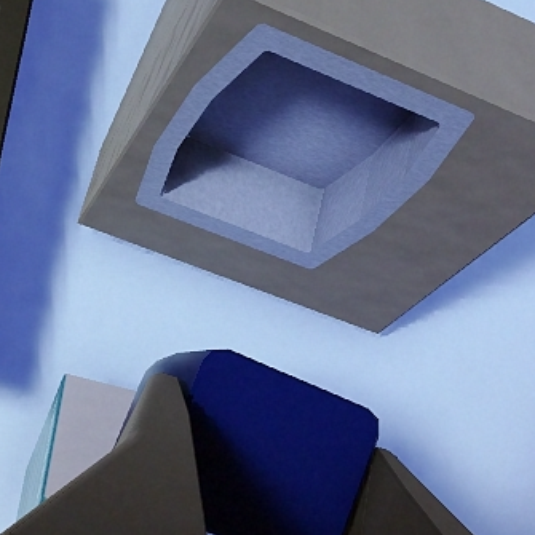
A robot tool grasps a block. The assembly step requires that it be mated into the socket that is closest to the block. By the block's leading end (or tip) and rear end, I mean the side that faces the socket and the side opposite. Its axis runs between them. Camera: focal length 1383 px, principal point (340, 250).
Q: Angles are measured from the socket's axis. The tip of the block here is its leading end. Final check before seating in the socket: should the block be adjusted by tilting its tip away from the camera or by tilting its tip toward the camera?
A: It should be adjusted by tilting its tip 14° away from the camera.

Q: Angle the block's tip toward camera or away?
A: away

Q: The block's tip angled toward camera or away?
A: toward

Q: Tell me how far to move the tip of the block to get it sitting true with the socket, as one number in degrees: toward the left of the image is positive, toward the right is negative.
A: 8°

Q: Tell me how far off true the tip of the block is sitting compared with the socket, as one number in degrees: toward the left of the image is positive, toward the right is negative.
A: -8°

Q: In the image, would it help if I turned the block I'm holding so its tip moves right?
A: No

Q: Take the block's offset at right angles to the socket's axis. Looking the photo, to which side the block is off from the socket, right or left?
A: Right

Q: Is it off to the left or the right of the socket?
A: right

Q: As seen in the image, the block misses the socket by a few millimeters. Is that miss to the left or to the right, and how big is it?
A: To the right, 3.0 mm

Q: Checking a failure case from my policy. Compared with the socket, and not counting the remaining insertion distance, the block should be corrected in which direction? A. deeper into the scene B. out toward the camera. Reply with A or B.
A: A

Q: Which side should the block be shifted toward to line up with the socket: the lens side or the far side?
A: the far side
